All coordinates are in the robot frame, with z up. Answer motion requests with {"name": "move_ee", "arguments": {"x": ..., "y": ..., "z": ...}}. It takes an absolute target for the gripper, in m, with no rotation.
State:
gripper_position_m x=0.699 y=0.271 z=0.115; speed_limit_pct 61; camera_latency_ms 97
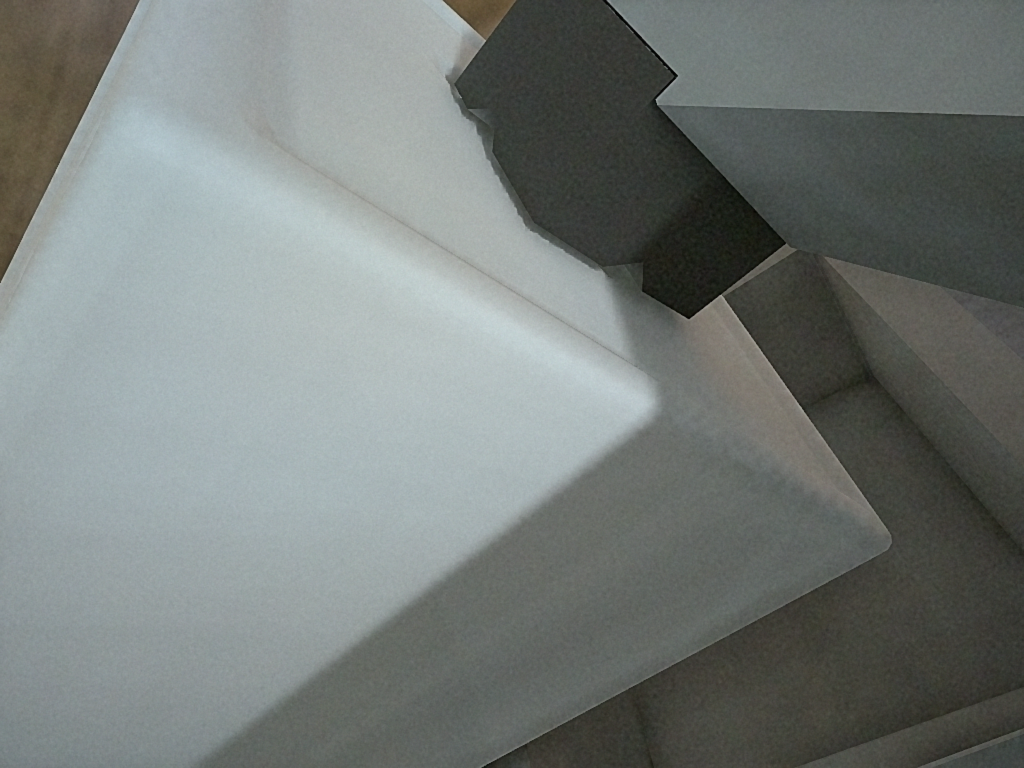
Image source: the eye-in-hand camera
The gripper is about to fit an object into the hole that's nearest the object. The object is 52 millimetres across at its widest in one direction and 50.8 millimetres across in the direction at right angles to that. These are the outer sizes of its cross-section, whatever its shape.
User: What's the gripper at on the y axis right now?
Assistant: 0.271
